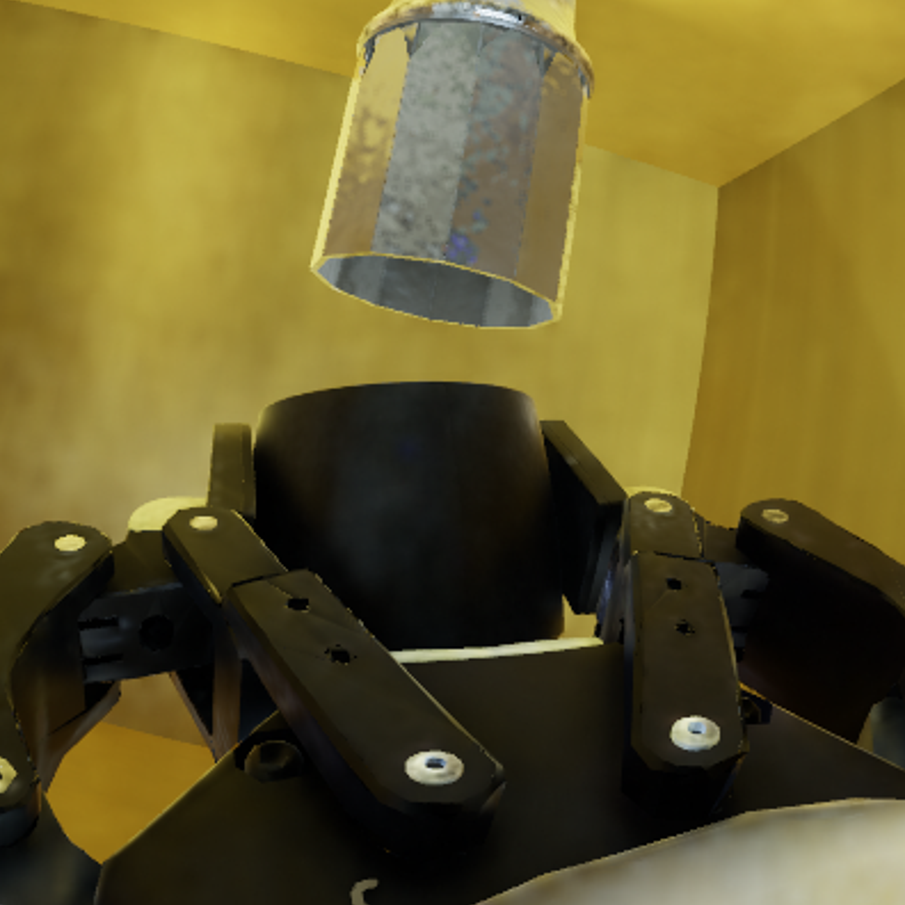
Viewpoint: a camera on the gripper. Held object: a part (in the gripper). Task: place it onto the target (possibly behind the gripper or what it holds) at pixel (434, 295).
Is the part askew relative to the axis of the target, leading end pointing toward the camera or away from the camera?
away
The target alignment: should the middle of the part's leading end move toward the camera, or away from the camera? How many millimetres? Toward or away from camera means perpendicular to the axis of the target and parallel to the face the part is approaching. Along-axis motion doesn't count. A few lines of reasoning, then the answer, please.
Leading end at [397, 410], target at [434, 295]
Gap along the axis ≈ 23.9 mm
Pushed straight on, it lands at [423, 286]
Its miss has a component of 6.4 px toward the camera
Scale that way ≈ 1.24 px/mm
Offset = 6.4 / 1.24 = 5.2 mm
So: away, 5.2 mm
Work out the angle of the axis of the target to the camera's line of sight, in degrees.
76°
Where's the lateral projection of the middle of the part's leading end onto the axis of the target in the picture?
[409, 415]
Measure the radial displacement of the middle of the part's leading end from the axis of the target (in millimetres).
5.7 mm
